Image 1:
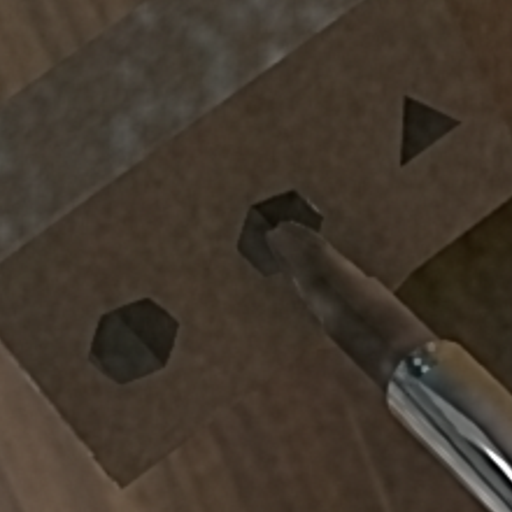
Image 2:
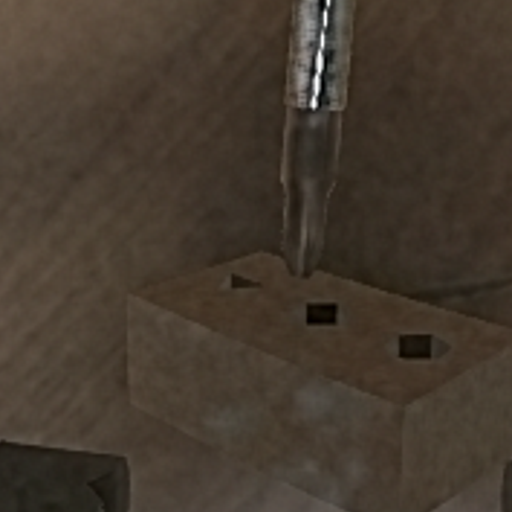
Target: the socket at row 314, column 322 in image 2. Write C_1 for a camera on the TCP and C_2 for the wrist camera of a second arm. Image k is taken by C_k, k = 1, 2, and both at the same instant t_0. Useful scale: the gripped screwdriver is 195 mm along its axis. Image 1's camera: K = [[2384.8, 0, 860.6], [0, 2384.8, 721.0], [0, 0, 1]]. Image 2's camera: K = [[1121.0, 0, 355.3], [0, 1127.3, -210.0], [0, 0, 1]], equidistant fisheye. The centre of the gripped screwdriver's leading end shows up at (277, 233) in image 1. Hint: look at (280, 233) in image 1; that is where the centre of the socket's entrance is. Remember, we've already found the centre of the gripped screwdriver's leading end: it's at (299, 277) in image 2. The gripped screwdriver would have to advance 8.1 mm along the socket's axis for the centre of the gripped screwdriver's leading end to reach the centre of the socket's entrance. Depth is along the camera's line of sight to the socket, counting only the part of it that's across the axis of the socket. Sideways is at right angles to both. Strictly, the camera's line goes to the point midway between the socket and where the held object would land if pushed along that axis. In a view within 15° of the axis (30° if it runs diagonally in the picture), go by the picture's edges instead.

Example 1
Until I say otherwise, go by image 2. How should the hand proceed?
Tilt the gripped screwdriver's back end 4 deg left and 5 deg closer to the camera, pivoting on its leading end. Shift the gripped screwdriver 0.0032 m right and 0.0059 m farther from the camera. Then slide it straight in.
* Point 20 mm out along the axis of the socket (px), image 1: (383, 332)
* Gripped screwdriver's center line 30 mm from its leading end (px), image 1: (462, 415)
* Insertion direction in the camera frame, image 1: [-0.61, -0.57, 0.55]
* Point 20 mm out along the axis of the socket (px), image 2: (324, 185)
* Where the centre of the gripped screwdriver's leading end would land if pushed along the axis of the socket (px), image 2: (299, 329)
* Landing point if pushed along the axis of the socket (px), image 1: (236, 194)
